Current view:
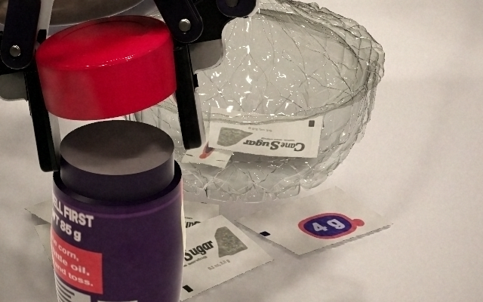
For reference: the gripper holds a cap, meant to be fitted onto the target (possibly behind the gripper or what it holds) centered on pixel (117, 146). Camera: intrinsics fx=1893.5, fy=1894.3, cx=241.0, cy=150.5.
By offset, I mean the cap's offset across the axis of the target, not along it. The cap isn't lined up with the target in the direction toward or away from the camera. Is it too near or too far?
Too far
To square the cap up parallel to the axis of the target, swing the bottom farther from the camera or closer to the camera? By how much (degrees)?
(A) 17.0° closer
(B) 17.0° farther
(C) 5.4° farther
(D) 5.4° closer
C
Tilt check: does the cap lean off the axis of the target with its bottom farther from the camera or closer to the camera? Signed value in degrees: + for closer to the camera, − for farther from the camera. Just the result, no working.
5.4
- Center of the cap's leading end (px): [113, 91]
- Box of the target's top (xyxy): [60, 120, 173, 174]
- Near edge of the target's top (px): [117, 175]
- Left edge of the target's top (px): [59, 147]
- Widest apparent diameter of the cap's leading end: 138 px
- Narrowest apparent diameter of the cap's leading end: 50 px
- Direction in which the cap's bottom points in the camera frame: [0.16, 0.90, 0.40]
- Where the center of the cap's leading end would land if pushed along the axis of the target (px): [113, 139]
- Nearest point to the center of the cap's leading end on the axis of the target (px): [116, 99]
